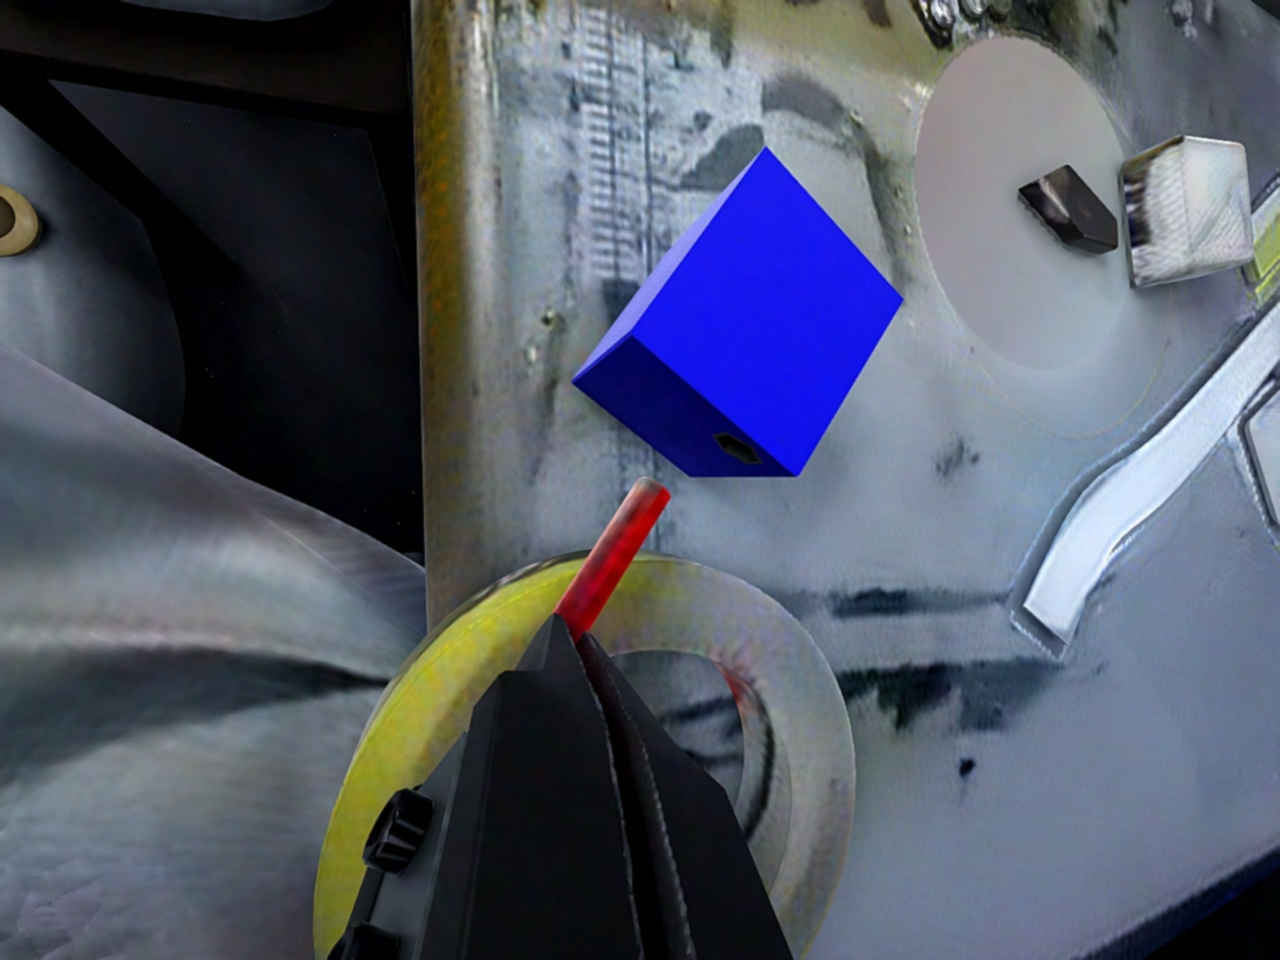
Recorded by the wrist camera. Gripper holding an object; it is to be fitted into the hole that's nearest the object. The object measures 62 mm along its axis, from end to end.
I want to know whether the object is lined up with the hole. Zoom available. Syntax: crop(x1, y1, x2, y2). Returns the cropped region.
crop(520, 330, 840, 650)
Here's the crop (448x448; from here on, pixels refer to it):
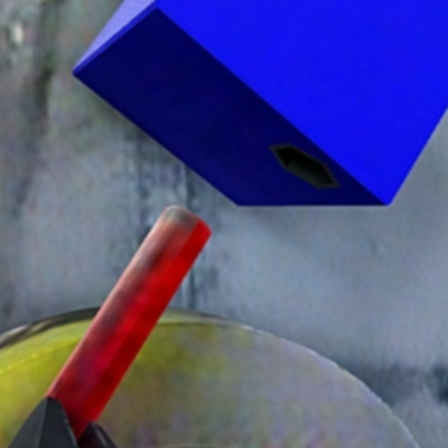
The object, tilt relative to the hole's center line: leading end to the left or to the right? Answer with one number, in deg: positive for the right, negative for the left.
-1
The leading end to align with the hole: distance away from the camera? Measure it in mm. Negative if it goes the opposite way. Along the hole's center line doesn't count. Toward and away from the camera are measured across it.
2
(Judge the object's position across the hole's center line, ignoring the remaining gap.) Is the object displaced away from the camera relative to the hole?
No
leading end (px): (190, 217)
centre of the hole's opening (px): (303, 166)
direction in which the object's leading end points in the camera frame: [0.53, -0.82, 0.21]
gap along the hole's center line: 15 mm
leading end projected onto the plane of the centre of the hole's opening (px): (251, 125)
